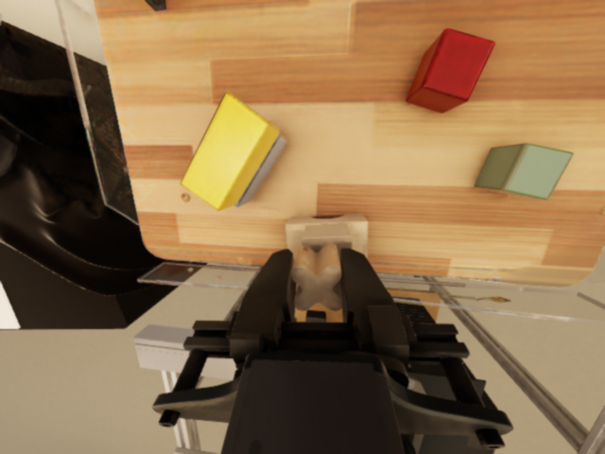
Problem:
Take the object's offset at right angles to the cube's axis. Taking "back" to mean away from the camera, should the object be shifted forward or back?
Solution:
forward

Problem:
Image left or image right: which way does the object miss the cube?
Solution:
Image left

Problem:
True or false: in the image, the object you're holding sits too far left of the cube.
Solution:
True

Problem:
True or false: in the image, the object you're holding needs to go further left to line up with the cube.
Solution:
False
